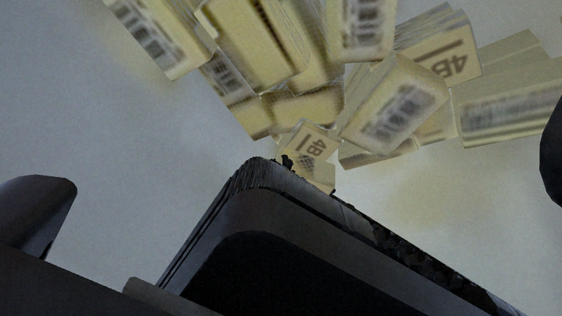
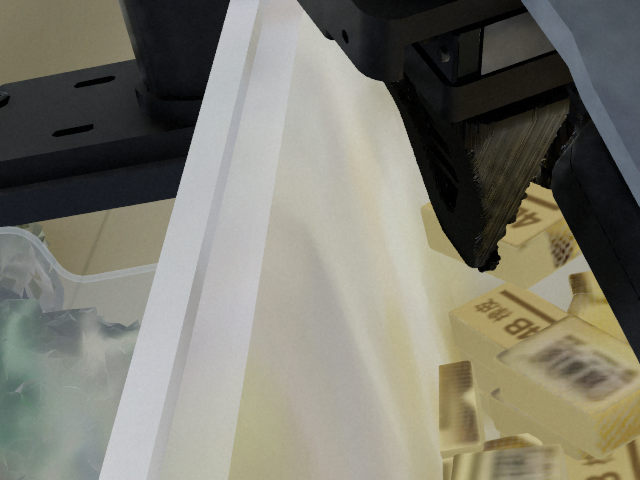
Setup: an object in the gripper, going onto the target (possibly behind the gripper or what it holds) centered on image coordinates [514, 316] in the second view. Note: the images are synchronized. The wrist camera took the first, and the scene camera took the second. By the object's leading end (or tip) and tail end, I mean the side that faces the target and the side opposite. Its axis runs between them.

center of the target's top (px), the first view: (305, 154)
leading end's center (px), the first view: (293, 181)
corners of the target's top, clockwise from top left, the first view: (303, 123), (343, 143), (308, 181), (271, 165)
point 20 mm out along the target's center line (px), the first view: (301, 191)
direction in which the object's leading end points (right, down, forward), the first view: [0.13, -0.70, 0.71]
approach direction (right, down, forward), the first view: [0.14, -0.70, 0.70]
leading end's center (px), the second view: (511, 247)
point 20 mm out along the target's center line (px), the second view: (498, 238)
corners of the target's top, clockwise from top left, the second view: (445, 311), (511, 277), (585, 321), (517, 358)
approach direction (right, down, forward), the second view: [0.22, 0.85, 0.47]
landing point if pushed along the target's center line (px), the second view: (523, 307)
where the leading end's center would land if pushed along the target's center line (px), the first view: (297, 153)
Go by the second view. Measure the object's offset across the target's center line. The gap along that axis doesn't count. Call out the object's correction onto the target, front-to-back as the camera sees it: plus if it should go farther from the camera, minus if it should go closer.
-2.9 mm
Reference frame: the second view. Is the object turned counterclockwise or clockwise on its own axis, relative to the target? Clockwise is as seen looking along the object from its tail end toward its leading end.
counterclockwise
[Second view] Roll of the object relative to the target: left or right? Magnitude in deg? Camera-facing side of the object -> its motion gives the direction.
right, 7°
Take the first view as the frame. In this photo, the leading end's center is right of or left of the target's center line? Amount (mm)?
left, 3.7 mm
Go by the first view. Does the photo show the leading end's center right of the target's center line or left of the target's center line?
left
